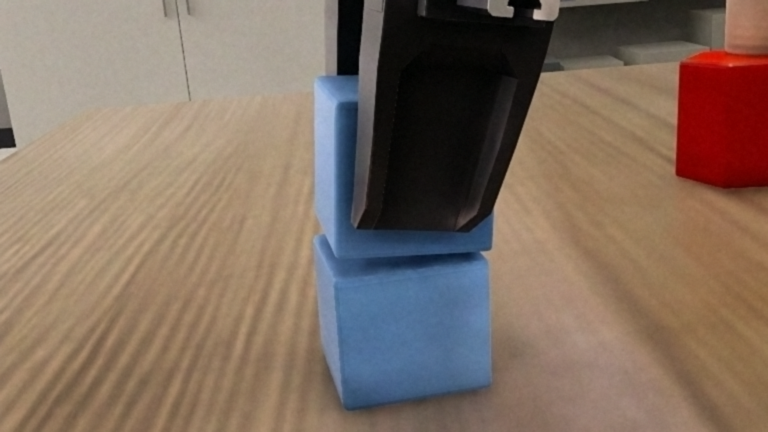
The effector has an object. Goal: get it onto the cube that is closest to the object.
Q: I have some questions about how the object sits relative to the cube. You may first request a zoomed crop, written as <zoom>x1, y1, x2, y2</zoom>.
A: <zoom>200, 52, 580, 432</zoom>
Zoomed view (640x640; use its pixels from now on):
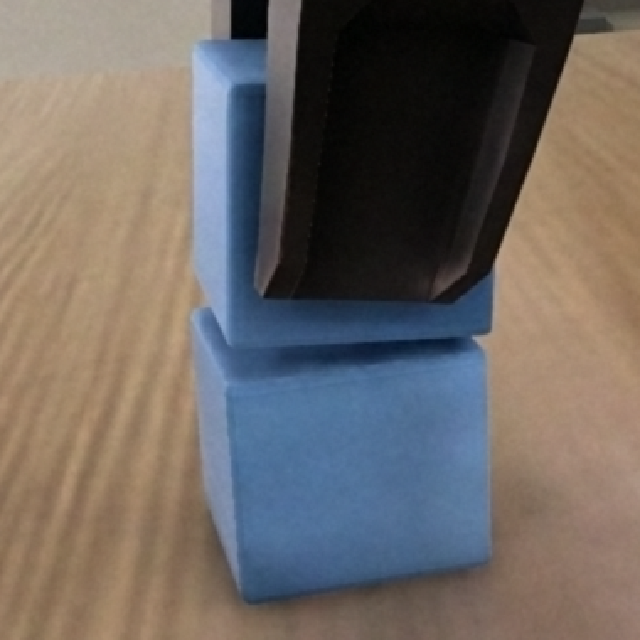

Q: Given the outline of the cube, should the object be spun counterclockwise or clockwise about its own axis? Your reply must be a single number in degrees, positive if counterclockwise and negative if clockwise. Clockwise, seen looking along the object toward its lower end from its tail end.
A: -0.6

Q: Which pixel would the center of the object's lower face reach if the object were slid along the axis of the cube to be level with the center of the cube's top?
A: (335, 329)

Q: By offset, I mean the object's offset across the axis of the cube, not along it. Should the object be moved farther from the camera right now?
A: Yes

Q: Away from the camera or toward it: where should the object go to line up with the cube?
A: Away from it

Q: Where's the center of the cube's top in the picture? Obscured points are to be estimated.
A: (329, 324)

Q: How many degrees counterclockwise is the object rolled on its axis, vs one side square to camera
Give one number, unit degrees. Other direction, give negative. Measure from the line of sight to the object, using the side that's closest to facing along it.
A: +13.2

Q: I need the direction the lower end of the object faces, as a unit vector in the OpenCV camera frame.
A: [-0.02, 0.96, 0.28]

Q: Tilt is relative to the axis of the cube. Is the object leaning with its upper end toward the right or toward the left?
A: Its upper end is leaning toward the right.

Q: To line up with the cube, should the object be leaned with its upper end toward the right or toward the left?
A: Its upper end should be leaned toward the left.

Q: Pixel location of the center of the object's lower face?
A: (333, 300)
